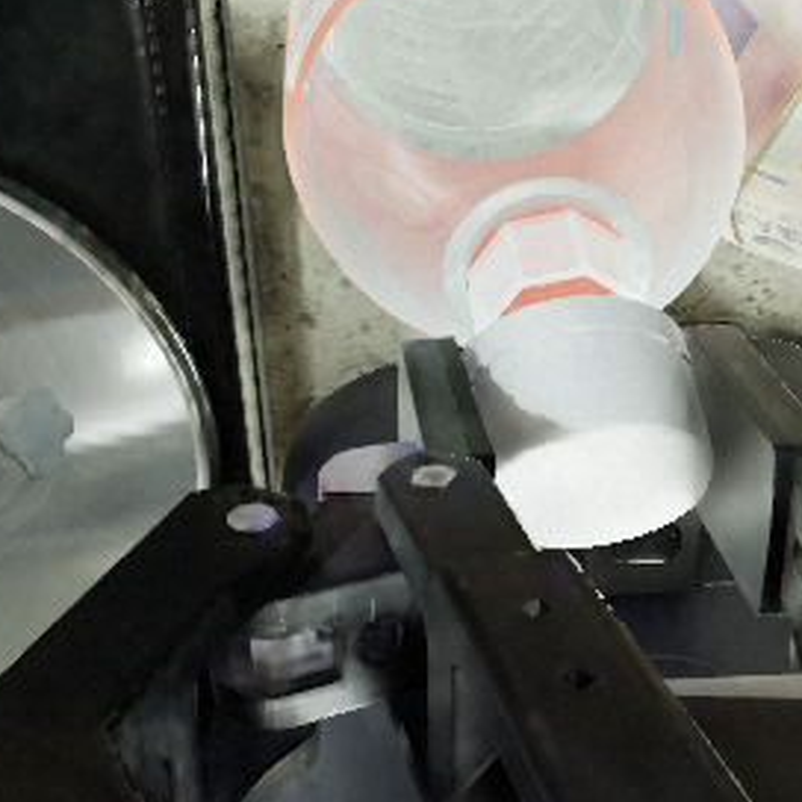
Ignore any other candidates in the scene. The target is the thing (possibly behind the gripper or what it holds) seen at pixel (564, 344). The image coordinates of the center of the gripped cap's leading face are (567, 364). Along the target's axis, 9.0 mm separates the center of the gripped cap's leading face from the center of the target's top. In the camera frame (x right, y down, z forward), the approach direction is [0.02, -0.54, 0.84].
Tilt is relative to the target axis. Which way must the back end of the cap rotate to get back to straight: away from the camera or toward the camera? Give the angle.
Toward the camera, 21°
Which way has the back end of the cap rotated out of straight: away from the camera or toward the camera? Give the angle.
Away from the camera, 21°
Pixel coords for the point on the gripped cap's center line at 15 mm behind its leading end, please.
(587, 459)
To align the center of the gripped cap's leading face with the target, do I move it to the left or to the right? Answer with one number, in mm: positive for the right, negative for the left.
0.3
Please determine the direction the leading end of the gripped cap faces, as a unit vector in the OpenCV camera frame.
[-0.06, -0.80, 0.60]
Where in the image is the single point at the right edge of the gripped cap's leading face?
(683, 340)
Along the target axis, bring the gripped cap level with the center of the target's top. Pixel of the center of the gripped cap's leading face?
(558, 328)
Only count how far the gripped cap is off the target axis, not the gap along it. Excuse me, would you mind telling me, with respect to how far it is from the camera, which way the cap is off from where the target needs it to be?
Too near the camera
